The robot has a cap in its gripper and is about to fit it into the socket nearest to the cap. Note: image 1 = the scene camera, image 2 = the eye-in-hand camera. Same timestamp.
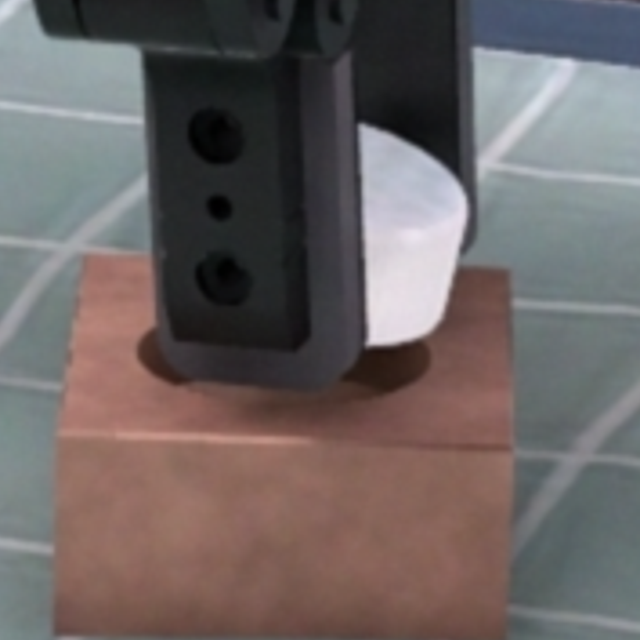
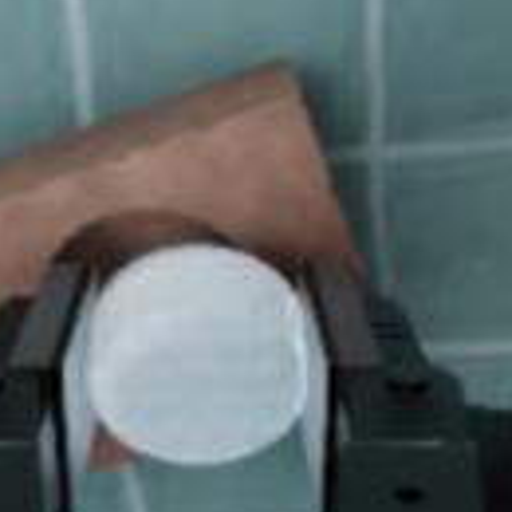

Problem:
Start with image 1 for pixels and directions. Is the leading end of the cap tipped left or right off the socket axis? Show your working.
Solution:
Leading end at (309, 280)
10 mm back along its center line: (330, 200)
If it were straight, that would be at (312, 194)
The difference has a component of 18.6 px right
At about 9.08 px/mm, that's 18.6 / 9.08 = 2.0 mm
Its back end leans asin(2.0 / 10) = 12° that way, so its leading end points left
Answer: Left

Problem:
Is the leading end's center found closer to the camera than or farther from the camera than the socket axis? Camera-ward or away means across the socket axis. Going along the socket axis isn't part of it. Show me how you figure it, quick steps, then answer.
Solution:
Image 1: leading end at (309, 280), socket at (284, 353)
Image 2: leading end at (197, 328), socket at (148, 309)
Let g be the gap along the axis, d the offset away from image 1's camera, and s the offset to the right in image 1
s ≈ 2.5 mm
In image 1 it looks 8.1 mm out along the axis: 0.94 g + 0.34 d = 8.1
In image 2 it looks 7.1 mm across the axis (right is positive): 0.92 d + 0.4 s = 7.1
Solving: g = 6.2 mm, d = 6.6 mm
Answer: Farther

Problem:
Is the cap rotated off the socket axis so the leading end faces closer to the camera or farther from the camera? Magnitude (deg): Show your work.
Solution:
If it were straight, the cap would be seen about 71° from end-on
It's seen about 65° from end-on
Its back end leans 71 - 65 = 6° closer to the camera, so its leading end points farther from the camera
Answer: Farther, 6°

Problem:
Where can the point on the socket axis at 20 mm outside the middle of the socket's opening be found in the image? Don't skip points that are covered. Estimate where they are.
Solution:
(289, 180)

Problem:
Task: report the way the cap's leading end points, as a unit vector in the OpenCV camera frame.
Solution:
[-0.24, 0.87, 0.44]

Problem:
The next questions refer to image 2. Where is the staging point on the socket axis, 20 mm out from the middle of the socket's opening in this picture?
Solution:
(146, 376)

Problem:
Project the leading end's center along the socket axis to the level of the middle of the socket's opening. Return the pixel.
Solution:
(196, 308)

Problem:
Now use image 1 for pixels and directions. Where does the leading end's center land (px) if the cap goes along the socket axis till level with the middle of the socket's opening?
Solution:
(307, 334)
